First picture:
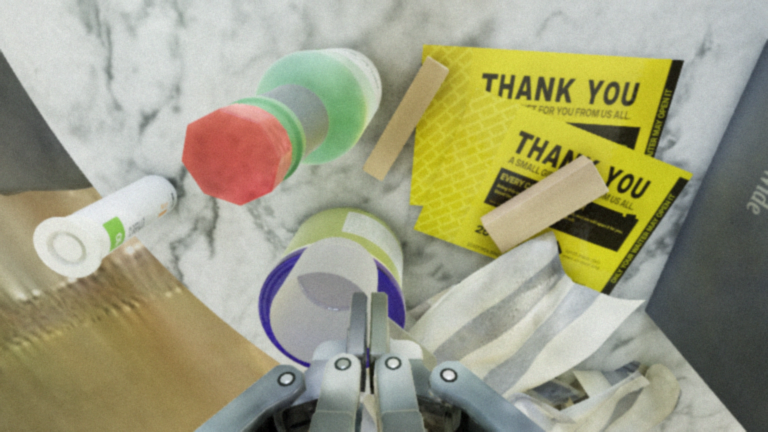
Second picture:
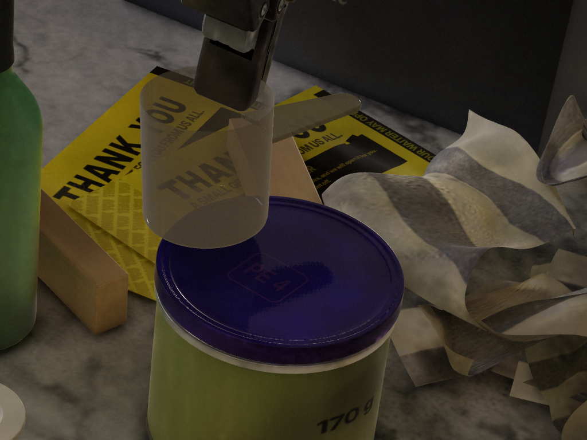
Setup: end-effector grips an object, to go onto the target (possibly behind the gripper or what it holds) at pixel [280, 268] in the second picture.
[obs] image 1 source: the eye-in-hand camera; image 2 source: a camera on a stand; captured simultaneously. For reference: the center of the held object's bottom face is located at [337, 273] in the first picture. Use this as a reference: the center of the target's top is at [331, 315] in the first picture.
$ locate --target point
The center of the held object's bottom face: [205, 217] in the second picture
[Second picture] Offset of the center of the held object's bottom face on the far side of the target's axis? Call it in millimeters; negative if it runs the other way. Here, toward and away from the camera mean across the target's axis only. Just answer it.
+16.2
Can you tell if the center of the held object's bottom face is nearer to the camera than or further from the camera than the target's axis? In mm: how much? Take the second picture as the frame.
further, 16.2 mm
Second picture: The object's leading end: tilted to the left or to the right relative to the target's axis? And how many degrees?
right, 4.6°
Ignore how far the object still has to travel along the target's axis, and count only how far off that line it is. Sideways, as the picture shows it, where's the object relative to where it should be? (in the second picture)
Too far left
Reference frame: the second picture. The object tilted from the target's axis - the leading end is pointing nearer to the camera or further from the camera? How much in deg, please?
nearer, 3.0°
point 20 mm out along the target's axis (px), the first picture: [325, 337]
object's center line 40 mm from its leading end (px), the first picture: [325, 311]
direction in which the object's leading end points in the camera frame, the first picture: [0.03, -0.29, 0.96]
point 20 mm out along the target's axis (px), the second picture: [287, 221]
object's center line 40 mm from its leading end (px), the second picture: [206, 117]
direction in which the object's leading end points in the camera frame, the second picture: [-0.03, 0.85, 0.53]
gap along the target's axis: 6.4 mm
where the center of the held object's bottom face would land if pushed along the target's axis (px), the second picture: [203, 232]
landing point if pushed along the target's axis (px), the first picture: [339, 267]
